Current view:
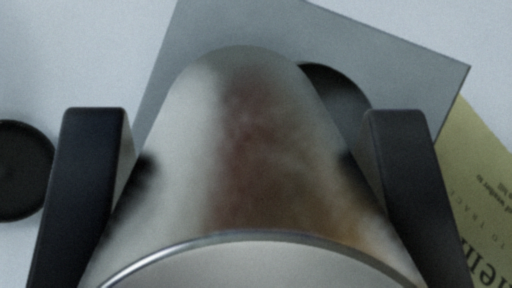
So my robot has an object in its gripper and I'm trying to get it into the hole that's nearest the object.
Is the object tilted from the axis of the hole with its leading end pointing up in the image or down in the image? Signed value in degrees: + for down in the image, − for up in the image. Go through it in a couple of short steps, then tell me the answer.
Leading end at (242, 125)
50 mm back along its center line: (247, 246)
If it were straight, that would be at (129, 155)
The difference has a component of 91.1 px down in the image
At about 8.5 px/mm, that's 91.1 / 8.5 = 10.7 mm
Its back end leans asin(10.7 / 50) = 12° that way, so its leading end points up in the image
=> -12
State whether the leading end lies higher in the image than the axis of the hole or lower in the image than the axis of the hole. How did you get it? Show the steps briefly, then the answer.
Leading end at (242, 125), hole at (298, 141)
Gap along the axis ≈ 11.4 mm
Pushed straight in, it lands at (256, 121)
Its miss has a component of 19.7 px up in the image
Scale that way ≈ 4.65 px/mm
Offset = 19.7 / 4.65 = 4.2 mm
=> Higher
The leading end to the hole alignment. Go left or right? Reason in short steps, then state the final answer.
Leading end at (242, 125), hole at (298, 141)
Gap along the axis ≈ 11.4 mm
Pushed straight in, it lands at (256, 121)
Its miss has a component of 41.9 px left
Scale that way ≈ 4.57 px/mm
Offset = 41.9 / 4.57 = 9.2 mm
=> Right
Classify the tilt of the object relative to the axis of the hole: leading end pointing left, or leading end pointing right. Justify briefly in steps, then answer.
Leading end at (242, 125)
50 mm back along its center line: (247, 246)
If it were straight, that would be at (129, 155)
The difference has a component of 108.0 px right
At about 8.16 px/mm, that's 108.0 / 8.16 = 13.2 mm
Its back end leans asin(13.2 / 50) = 15° that way, so its leading end points left
=> Left
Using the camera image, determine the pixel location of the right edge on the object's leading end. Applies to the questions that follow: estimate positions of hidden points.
(322, 120)
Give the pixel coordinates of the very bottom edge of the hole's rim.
(297, 220)
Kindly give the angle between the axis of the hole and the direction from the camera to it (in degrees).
11 degrees
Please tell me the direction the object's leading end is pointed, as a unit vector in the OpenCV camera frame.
[-0.03, -0.31, 0.95]
